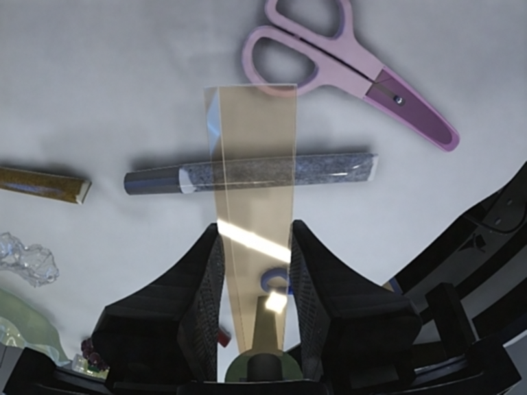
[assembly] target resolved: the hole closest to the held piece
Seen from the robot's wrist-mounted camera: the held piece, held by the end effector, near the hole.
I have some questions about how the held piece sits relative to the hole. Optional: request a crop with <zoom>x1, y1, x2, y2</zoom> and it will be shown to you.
<zoom>180, 245, 330, 395</zoom>
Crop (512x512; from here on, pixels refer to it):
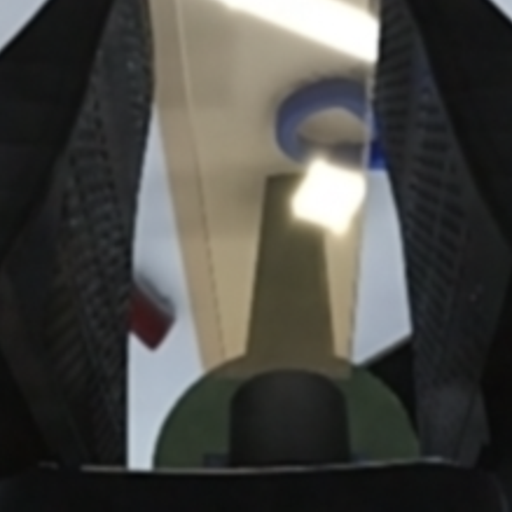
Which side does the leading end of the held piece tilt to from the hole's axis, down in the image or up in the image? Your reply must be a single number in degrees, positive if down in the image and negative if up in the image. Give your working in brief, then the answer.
Leading end at [276, 375]
50 mm back along its center line: [269, 235]
If it were straight, that would be at [233, 289]
The difference has a component of 55.6 px up in the image
At about 5.89 px/mm, that's 55.6 / 5.89 = 9.4 mm
Its rear end leans asin(9.4 / 50) = 11° that way, so its leading end points down in the image
Answer: 11
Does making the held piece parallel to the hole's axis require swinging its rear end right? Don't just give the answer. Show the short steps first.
Leading end at [276, 375]
50 mm back along its center line: [269, 235]
If it were straight, that would be at [233, 289]
The difference has a component of 34.2 px right
At about 6.52 px/mm, that's 34.2 / 6.52 = 5.2 mm
Its rear end leans asin(5.2 / 50) = 6° that way, so its leading end points left
Answer: No
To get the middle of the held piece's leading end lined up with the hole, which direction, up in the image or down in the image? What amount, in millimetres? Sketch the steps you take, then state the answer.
Leading end at [276, 375], hole at [283, 468]
Gap along the axis ≈ 30.4 mm
Pushed straight in, it lands at [294, 408]
Its miss has a component of 59.2 px up in the image
Scale that way ≈ 4.15 px/mm
Offset = 59.2 / 4.15 = 14.3 mm
Answer: Down, 14.3 mm
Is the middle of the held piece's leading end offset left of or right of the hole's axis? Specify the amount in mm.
Right, 2.4 mm
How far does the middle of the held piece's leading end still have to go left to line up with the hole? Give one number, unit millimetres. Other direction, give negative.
2.4
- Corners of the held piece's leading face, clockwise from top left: [204, 370], [349, 370], [350, 378], [203, 377]
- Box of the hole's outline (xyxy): [209, 454, 359, 479]
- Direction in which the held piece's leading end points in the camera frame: [0.02, 0.86, 0.51]
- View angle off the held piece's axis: 26°
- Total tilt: 12°
